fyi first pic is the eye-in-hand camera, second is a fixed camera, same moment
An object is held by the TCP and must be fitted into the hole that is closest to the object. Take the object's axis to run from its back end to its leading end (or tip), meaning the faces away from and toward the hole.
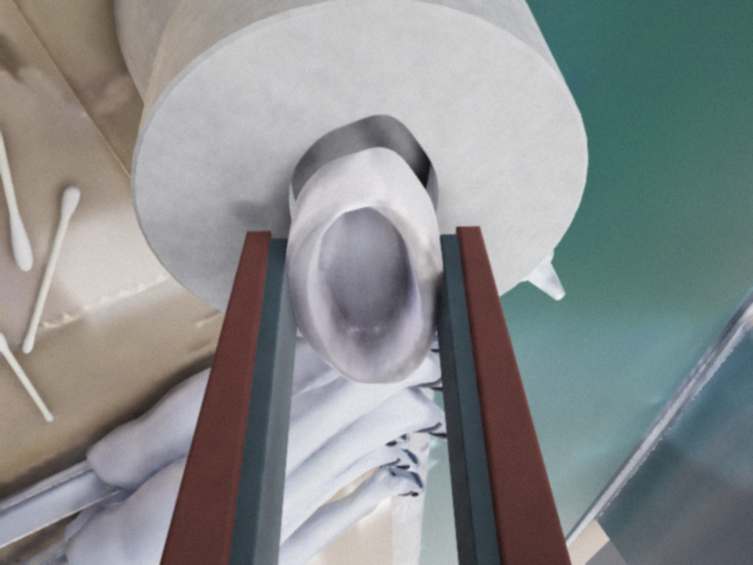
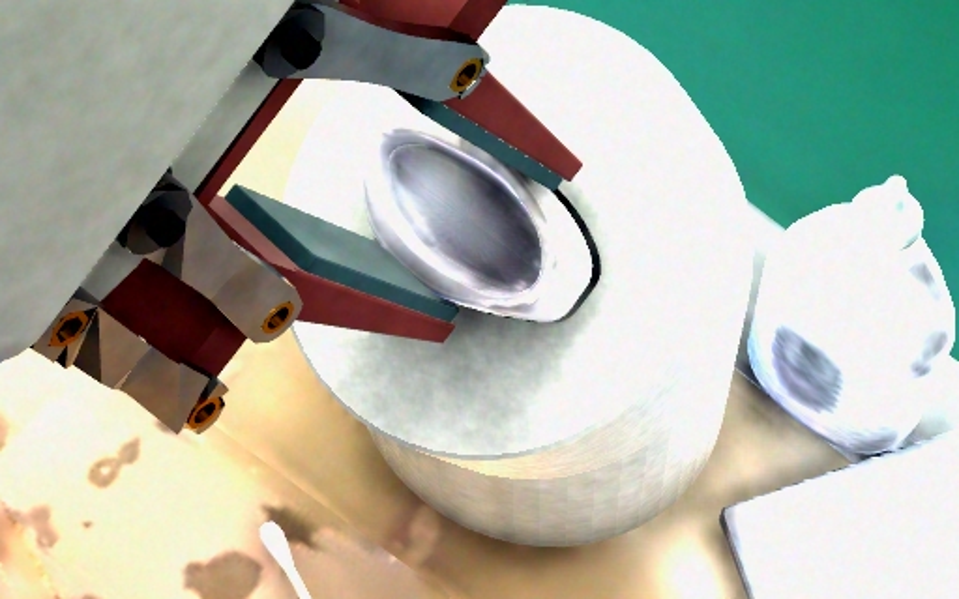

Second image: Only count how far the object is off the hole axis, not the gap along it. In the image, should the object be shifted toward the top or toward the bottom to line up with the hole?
Toward the top
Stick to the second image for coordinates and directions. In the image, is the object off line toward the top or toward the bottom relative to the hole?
Toward the bottom
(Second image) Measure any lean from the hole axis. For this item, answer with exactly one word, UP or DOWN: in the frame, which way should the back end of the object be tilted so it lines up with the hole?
UP
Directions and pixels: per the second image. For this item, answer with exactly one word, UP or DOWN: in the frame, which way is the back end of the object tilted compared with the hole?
DOWN
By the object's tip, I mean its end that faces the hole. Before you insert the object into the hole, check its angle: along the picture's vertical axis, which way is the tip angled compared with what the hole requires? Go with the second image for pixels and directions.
Up
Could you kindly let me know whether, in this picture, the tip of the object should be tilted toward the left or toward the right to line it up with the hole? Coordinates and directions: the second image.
The tip should be tilted toward the left.
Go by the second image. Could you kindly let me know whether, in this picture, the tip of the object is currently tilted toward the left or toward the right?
The tip is tilted toward the right.
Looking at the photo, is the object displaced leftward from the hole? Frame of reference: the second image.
No
